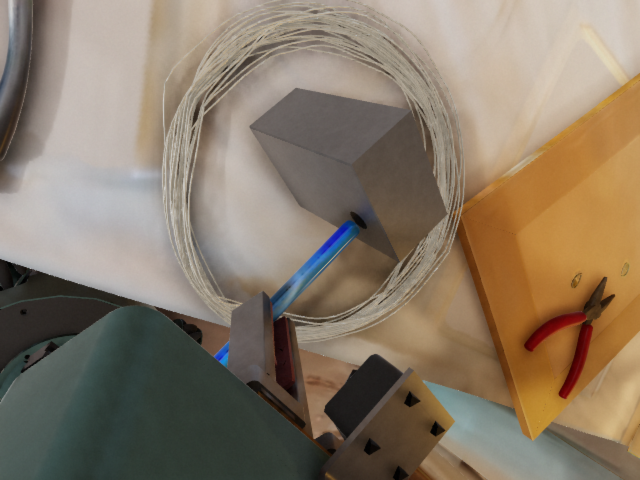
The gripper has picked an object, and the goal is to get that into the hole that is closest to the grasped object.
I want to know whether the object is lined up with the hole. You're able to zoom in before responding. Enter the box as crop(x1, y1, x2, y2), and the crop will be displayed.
crop(310, 170, 410, 270)
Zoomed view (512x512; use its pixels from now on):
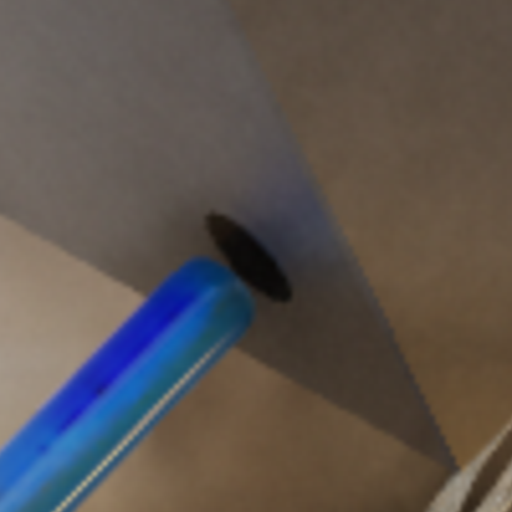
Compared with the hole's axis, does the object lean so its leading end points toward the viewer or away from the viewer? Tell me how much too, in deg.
0°
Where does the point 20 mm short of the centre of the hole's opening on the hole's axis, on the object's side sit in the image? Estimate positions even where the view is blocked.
x=97, y=401
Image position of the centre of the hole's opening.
x=248, y=257
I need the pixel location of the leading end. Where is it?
x=231, y=279
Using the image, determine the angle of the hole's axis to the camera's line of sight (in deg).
72°
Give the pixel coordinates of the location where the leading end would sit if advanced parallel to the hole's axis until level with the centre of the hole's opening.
x=241, y=270
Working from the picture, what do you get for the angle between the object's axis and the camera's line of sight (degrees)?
73°
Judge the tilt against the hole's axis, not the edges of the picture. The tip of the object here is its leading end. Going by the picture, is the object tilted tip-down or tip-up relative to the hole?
tip-up
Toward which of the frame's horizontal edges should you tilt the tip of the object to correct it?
Toward the bottom edge
